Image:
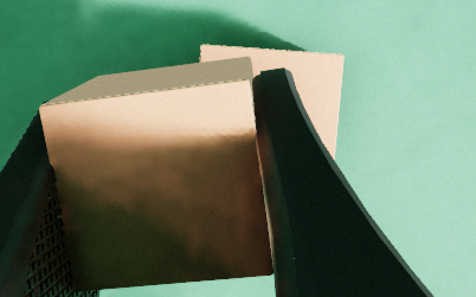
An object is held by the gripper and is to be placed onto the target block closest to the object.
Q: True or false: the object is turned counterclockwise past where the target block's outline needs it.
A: True

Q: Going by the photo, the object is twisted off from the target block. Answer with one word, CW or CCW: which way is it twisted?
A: CCW

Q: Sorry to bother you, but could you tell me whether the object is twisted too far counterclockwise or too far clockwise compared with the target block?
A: Counterclockwise

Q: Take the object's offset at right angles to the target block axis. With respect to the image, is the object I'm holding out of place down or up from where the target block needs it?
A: down

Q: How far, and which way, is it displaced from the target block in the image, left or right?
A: 17 mm left

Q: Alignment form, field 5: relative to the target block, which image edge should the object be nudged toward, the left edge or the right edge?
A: Right edge

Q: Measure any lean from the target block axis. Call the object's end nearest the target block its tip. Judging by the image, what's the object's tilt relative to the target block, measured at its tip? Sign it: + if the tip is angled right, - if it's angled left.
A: 4°

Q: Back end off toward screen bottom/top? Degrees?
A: Toward screen bottom, 6°

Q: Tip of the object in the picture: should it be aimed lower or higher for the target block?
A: lower
